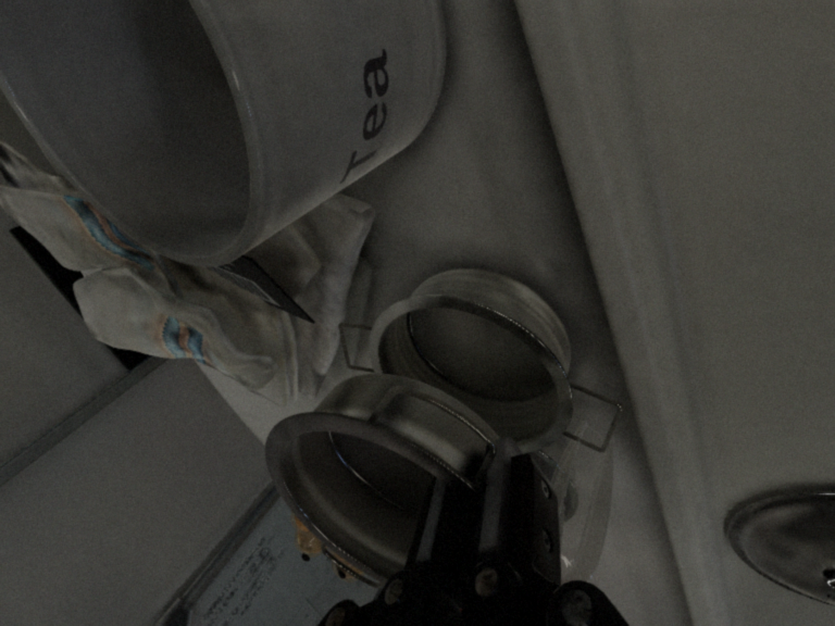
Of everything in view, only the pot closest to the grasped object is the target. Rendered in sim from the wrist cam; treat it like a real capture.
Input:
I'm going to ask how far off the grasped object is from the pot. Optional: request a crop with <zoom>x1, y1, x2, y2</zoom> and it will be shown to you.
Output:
<zoom>360, 200, 720, 560</zoom>
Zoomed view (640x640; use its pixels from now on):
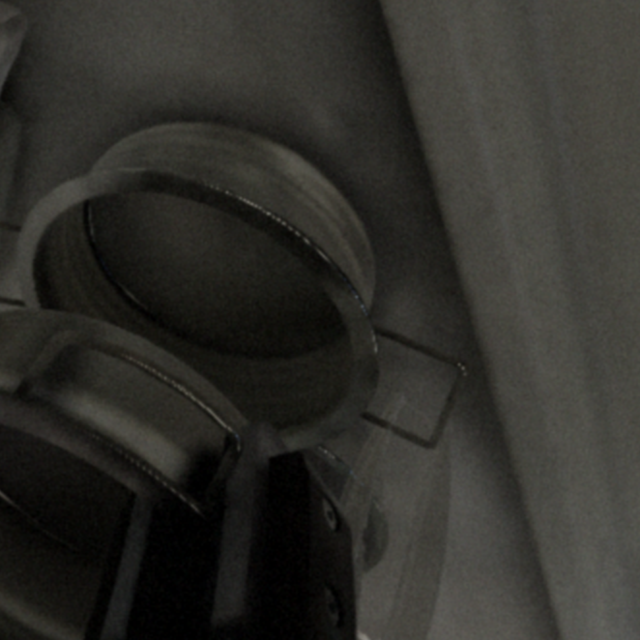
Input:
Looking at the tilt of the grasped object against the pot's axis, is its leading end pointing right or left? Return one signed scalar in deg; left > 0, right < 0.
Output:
0
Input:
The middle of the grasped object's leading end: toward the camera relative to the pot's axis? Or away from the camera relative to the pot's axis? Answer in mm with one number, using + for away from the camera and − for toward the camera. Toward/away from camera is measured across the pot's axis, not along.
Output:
4.0
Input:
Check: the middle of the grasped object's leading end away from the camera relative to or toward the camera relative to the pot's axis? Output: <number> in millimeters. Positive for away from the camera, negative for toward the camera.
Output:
4.0
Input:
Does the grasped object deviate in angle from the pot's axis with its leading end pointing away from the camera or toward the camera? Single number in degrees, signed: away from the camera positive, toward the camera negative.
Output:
6
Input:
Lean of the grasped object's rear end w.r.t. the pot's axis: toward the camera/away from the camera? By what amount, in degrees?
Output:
6° toward
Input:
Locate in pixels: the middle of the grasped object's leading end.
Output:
(97, 452)
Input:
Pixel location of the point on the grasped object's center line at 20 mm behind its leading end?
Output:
(58, 527)
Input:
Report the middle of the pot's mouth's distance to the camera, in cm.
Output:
18.9 cm
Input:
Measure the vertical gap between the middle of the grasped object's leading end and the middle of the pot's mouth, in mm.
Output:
38.9
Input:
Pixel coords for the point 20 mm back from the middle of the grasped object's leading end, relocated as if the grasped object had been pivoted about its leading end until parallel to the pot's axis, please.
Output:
(56, 531)
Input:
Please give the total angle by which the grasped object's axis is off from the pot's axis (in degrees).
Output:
6
